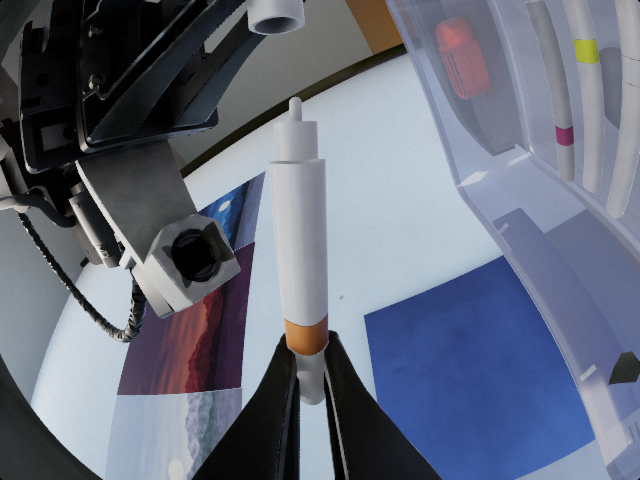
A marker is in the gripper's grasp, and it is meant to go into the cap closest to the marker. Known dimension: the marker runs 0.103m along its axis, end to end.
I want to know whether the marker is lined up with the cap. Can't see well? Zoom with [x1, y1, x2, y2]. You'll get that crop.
[80, 0, 430, 350]
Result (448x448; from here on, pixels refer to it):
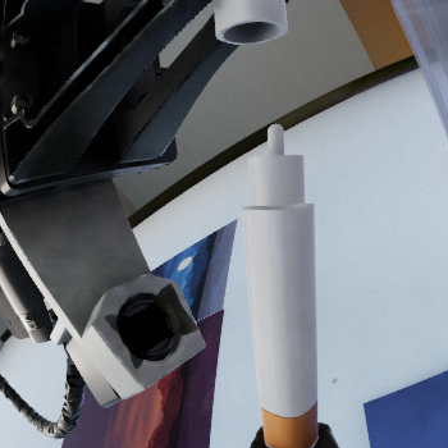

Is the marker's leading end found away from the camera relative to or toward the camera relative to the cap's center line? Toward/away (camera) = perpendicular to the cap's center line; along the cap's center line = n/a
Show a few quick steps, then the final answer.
Leading end at (275, 124), cap at (252, 32)
Gap along the axis ≈ 20.0 mm
Pushed straight in, it lands at (266, 28)
Its miss has a component of 3.4 px toward the camera
Scale that way ≈ 1.88 px/mm
Offset = 3.4 / 1.88 = 1.8 mm
So: Toward

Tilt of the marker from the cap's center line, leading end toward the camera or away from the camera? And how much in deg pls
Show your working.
If it were straight, the marker would be seen about 82° from end-on
It's seen about 83° from end-on
Its back end leans 83 - 82 = 1° away from the camera, so its leading end points toward the camera
So: 1 deg toward

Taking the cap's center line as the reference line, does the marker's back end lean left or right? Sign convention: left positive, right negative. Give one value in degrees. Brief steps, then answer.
Leading end at (275, 124)
50 mm back along its center line: (286, 363)
If it were straight, that would be at (301, 362)
The difference has a component of 15.1 px left
At about 4.49 px/mm, that's 15.1 / 4.49 = 3.4 mm
Its back end leans asin(3.4 / 50) = 4° that way, so its leading end points right
So: +4
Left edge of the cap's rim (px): (223, 36)
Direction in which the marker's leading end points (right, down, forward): [-0.03, -0.92, -0.38]
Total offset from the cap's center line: 3.2 mm
